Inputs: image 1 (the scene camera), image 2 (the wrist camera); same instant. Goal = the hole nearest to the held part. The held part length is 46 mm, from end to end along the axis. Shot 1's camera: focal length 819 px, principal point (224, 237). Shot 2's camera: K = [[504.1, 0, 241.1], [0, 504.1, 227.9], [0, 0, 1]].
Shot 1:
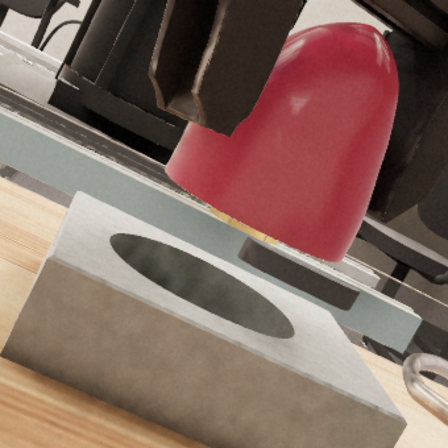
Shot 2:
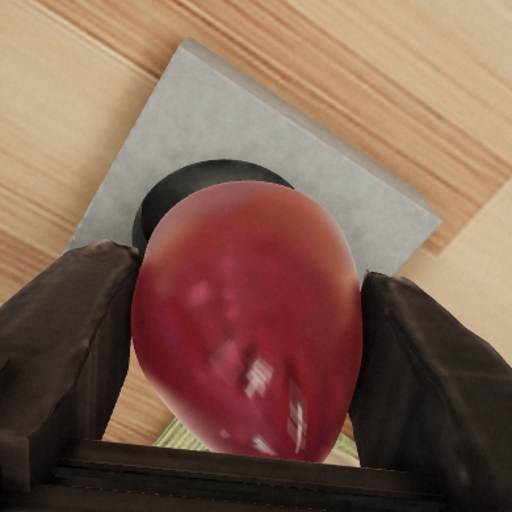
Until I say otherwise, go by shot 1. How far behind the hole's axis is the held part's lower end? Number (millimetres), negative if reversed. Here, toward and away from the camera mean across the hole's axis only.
5.7
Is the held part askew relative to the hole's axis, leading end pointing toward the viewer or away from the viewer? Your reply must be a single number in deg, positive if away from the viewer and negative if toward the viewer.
1
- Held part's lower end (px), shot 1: (253, 214)
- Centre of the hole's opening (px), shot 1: (203, 282)
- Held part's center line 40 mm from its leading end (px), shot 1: (344, 41)
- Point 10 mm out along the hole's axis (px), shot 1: (225, 240)
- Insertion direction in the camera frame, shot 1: [-0.46, 0.87, 0.16]
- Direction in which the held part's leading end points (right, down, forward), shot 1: [-0.46, 0.87, 0.17]
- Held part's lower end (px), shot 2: (247, 273)
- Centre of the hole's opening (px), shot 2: (223, 244)
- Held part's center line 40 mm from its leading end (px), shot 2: (243, 430)
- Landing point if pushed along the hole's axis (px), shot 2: (247, 236)
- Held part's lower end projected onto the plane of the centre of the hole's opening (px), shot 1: (216, 283)
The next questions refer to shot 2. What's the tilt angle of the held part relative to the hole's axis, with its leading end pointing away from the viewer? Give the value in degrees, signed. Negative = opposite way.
0
